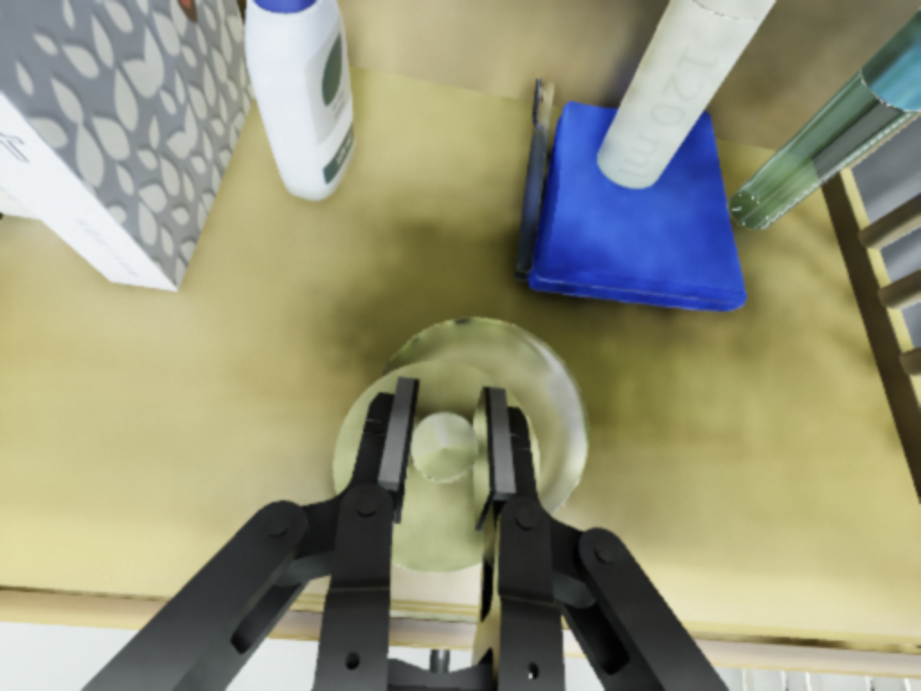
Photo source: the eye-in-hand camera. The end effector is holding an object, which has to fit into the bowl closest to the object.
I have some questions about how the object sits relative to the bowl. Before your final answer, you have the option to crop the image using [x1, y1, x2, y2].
[140, 171, 660, 691]
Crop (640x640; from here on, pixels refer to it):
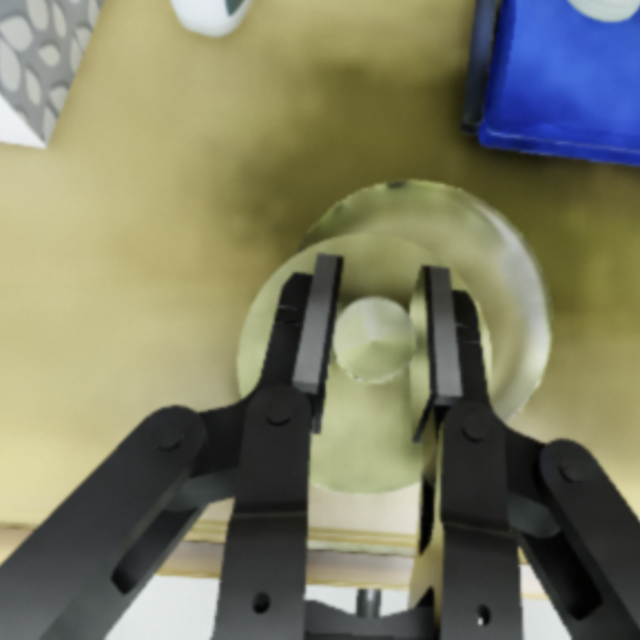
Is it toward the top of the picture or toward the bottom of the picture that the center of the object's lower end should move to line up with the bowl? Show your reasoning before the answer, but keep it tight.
Leading end at [367, 353], bowl at [419, 303]
Gap along the axis ≈ 9.2 mm
Pushed straight in, it lands at [364, 357]
Its miss has a component of 55.4 px toward the bottom of the picture
Scale that way ≈ 3.15 px/mm
Offset = 55.4 / 3.15 = 17.6 mm
=> up
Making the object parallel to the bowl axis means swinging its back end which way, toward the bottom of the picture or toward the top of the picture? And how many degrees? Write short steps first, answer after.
Leading end at [367, 353]
20 mm back along its center line: [372, 343]
If it were straight, that would be at [375, 342]
The difference has a component of 1.0 px toward the bottom of the picture
At about 3.89 px/mm, that's 1.0 / 3.89 = 0.3 mm
Its back end leans asin(0.3 / 20) = 1° that way, so its leading end points toward the top of the picture
=> 1° up
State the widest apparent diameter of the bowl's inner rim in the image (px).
259
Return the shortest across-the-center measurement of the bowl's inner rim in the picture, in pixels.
244
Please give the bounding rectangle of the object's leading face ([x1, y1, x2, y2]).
[237, 234, 490, 494]
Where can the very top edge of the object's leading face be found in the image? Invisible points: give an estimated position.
[369, 234]
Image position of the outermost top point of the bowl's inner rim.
[417, 188]
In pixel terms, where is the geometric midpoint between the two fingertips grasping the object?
[378, 303]
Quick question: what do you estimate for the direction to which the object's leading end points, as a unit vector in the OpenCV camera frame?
[-0.11, 0.37, 0.92]
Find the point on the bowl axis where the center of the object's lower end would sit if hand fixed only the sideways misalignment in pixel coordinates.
[425, 297]
